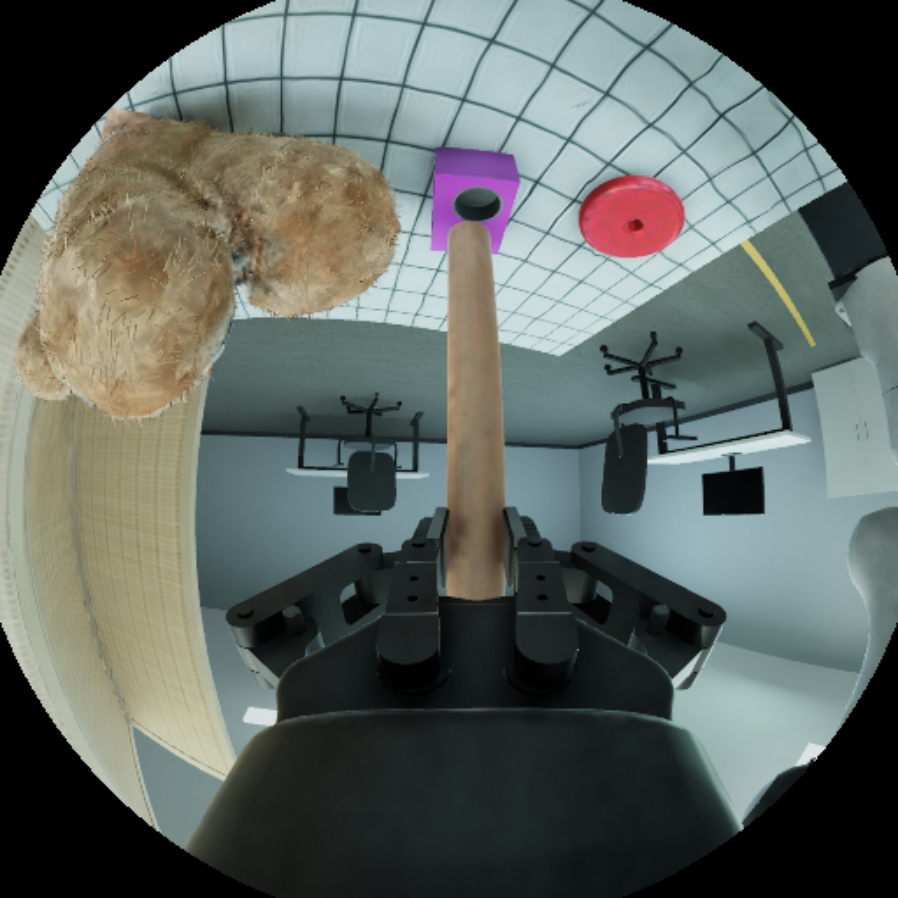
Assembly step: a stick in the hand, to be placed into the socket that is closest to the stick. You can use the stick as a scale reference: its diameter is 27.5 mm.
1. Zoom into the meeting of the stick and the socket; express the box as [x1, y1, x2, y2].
[380, 120, 650, 390]
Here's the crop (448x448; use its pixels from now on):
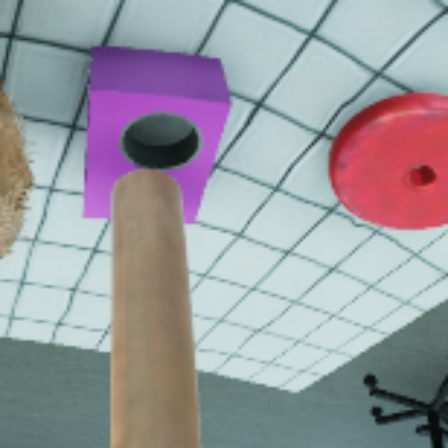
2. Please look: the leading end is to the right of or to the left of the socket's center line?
Left
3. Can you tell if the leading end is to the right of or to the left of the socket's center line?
Left
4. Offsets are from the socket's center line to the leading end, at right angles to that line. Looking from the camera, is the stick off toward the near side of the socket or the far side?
Far side
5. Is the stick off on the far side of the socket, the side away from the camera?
Yes
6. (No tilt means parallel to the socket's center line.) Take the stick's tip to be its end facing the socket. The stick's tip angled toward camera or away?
away
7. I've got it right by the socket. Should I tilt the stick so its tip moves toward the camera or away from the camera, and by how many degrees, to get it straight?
Tip toward the camera, 3°
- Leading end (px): x=146, y=192
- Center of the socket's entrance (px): x=161, y=142
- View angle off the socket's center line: 40°
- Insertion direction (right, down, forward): [0.00, -0.99, 0.14]
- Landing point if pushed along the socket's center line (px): x=144, y=155
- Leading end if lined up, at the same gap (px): x=164, y=178
